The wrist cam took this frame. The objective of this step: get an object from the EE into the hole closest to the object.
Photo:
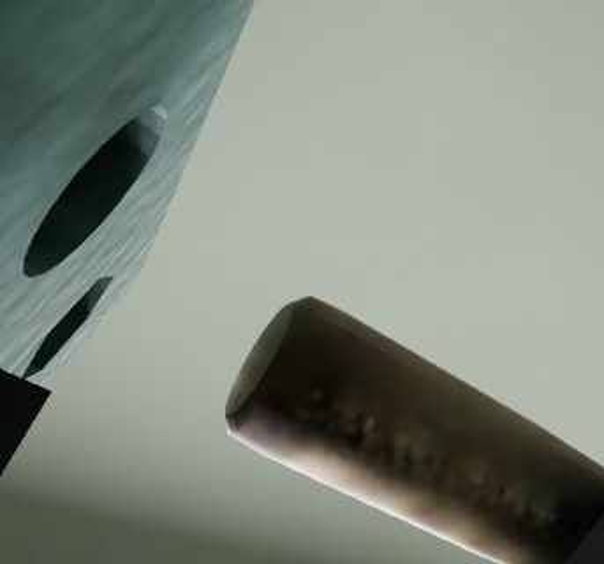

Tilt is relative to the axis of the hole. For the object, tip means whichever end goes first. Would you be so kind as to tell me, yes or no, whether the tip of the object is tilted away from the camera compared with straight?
No

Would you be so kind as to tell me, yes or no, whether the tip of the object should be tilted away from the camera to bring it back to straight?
Yes

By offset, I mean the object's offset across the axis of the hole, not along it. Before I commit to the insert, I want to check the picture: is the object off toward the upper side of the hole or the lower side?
It's off toward the lower side in the picture.

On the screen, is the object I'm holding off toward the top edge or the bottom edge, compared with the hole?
bottom

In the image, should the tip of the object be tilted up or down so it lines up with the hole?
up

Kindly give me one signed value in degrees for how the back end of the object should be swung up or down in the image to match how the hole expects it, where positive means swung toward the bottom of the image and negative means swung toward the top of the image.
+4.8°

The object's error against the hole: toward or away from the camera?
Toward
